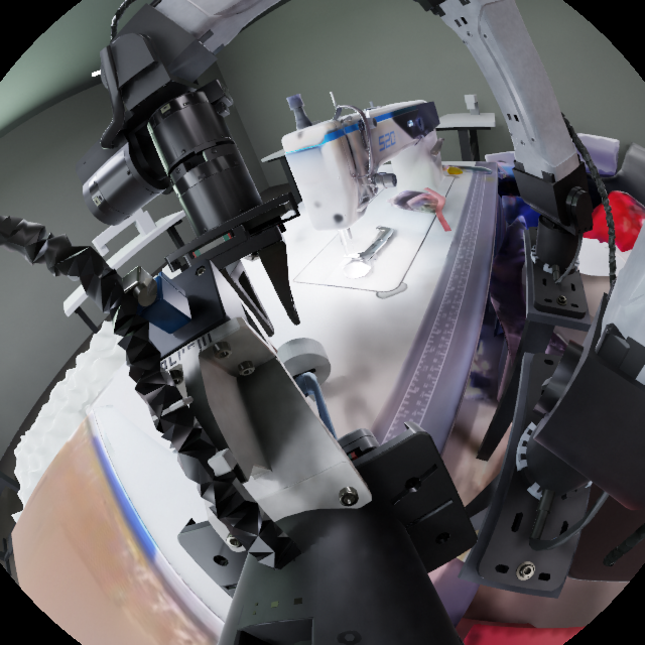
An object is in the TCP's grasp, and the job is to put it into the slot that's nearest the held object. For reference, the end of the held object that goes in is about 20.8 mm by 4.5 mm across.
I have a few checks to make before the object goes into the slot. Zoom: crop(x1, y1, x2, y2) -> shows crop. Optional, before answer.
crop(250, 320, 360, 430)
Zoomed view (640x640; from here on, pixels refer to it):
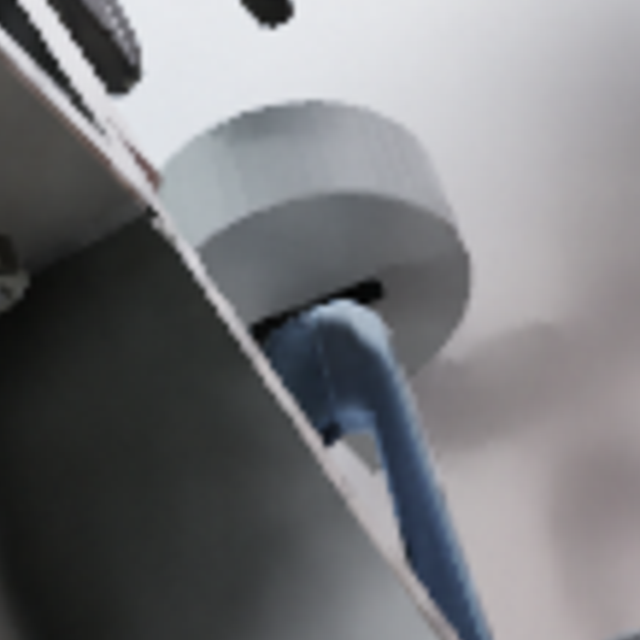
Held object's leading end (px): (312, 319)
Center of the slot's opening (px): (314, 312)
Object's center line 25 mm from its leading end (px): (347, 450)
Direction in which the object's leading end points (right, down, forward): [-0.24, -0.59, 0.77]
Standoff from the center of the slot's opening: 4 mm
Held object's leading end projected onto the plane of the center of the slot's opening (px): (307, 300)

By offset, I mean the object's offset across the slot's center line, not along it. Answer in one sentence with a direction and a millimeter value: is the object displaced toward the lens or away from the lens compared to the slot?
It is displaced 3 mm toward the lens.

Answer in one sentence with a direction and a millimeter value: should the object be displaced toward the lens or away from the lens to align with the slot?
It should be displaced 3 mm away from the lens.

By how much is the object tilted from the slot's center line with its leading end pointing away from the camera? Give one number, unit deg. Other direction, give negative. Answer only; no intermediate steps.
0
